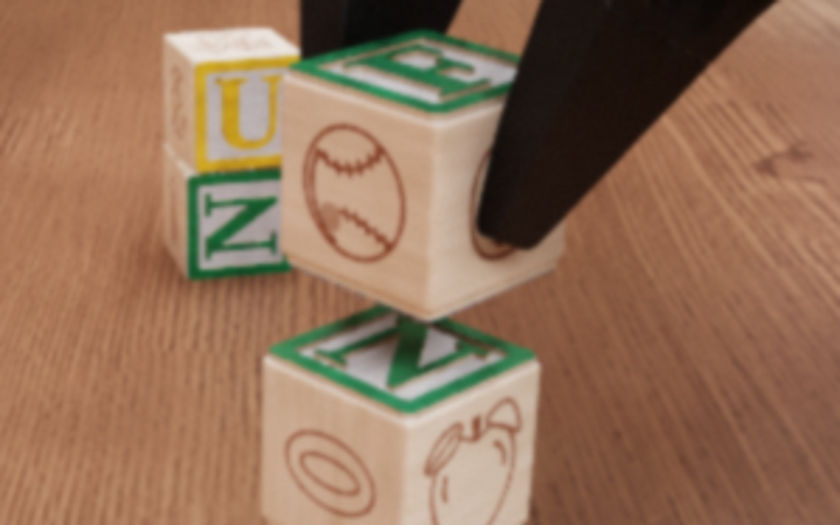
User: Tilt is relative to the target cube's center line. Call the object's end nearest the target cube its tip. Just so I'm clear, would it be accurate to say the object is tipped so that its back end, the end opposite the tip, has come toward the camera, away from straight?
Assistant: Yes

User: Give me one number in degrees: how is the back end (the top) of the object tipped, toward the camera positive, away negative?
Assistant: +2°

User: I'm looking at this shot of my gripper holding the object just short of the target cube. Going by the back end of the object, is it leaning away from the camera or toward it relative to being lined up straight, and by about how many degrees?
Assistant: Toward the camera, 2°

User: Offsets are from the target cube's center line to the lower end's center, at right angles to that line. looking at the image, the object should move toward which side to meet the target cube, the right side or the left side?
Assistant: the left side

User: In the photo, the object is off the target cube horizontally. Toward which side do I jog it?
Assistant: The left side

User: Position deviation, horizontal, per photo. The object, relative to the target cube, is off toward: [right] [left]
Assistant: Right

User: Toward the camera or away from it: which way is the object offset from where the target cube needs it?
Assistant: Away
